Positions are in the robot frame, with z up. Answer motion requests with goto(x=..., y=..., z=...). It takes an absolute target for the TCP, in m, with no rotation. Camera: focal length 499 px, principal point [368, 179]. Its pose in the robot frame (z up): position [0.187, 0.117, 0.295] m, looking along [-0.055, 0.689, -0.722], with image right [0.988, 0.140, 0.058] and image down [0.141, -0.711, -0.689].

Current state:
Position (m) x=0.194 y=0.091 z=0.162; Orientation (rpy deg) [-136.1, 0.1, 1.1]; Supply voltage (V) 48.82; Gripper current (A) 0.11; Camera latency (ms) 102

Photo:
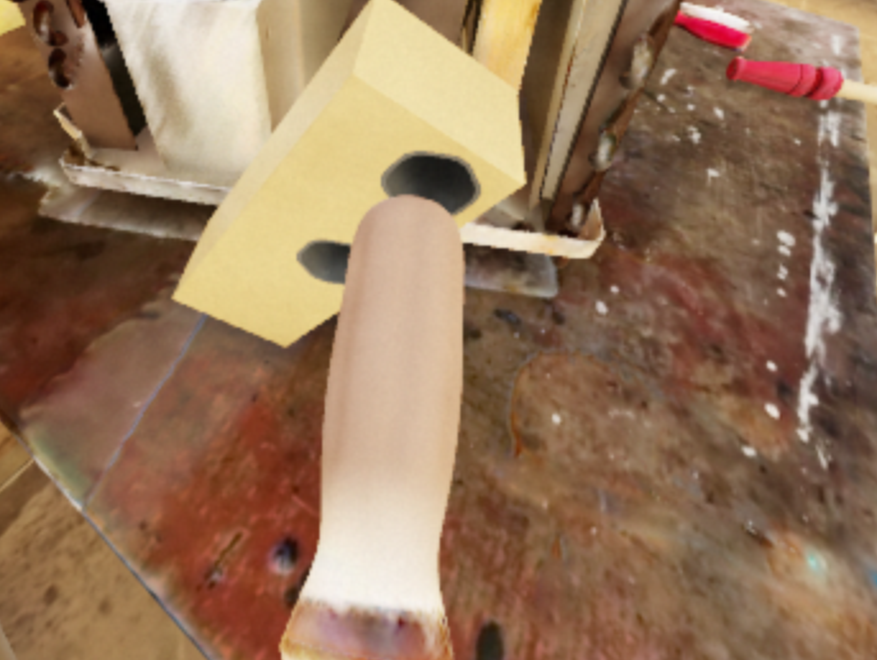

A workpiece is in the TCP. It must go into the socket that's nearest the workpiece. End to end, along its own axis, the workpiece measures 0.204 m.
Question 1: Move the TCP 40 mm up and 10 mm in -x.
goto(x=0.184, y=0.091, z=0.202)
